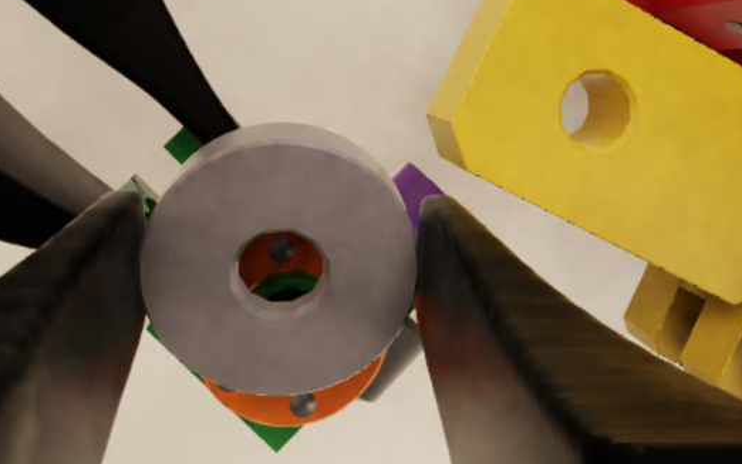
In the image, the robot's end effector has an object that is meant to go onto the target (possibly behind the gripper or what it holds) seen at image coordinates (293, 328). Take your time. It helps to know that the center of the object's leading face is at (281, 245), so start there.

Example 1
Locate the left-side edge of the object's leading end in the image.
(153, 266)
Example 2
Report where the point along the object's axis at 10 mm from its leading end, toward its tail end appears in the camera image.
(280, 273)
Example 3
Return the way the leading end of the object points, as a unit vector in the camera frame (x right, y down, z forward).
[-0.06, -0.21, 0.98]
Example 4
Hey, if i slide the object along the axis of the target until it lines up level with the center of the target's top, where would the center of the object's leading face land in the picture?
(279, 233)
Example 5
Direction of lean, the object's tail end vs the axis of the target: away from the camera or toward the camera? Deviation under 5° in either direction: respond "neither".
Away
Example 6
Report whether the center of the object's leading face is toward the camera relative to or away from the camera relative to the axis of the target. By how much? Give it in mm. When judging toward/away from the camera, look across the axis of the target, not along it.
18.8 mm toward
